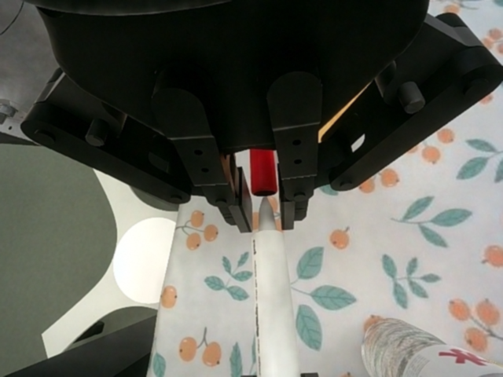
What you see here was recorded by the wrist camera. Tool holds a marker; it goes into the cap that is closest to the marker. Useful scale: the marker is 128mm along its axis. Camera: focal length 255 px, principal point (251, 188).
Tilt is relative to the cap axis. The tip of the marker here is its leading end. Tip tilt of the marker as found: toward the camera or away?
As found, the tip is tilted 21.4° away from the camera.

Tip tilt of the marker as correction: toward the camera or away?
As correction, the tip should be tilted 21.4° toward the camera.

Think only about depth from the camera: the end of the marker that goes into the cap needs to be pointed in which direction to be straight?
Toward the camera
